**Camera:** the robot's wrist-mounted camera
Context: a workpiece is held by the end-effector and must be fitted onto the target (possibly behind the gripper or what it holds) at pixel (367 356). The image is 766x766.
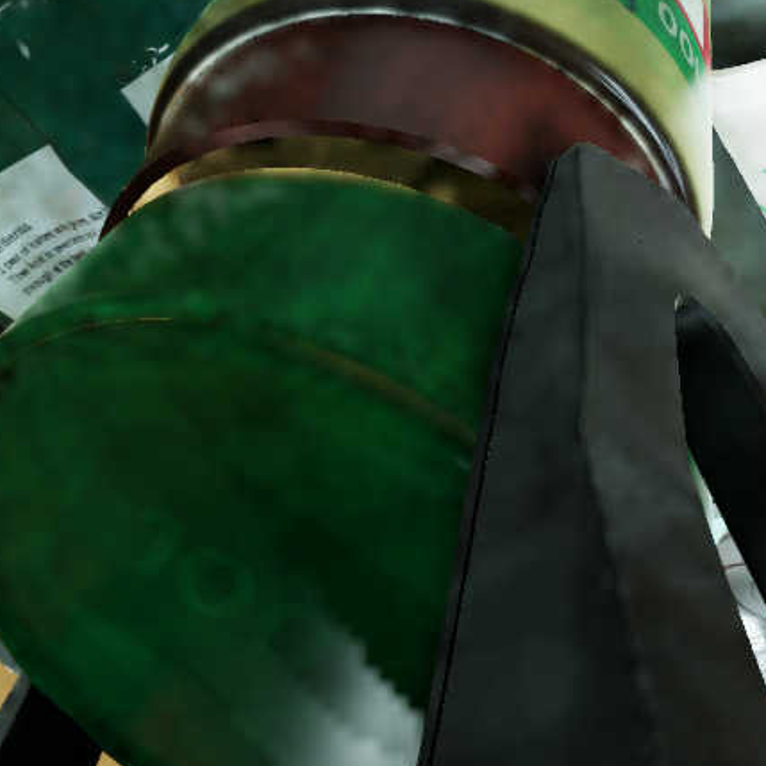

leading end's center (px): (359, 466)
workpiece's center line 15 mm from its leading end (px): (298, 587)
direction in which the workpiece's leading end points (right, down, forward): [0.34, -0.45, 0.83]
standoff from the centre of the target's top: 9.1 mm
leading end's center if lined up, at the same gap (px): (343, 428)
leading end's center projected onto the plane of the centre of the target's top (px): (381, 394)
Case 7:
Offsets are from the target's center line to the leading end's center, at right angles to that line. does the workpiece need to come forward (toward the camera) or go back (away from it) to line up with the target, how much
forward, 5.0 mm
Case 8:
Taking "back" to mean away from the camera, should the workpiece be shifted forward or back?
forward
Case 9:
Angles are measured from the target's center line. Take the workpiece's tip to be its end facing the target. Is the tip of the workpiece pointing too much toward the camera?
No
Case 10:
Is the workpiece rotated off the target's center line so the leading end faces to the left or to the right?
right
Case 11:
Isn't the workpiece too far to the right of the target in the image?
Yes
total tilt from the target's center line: 11°
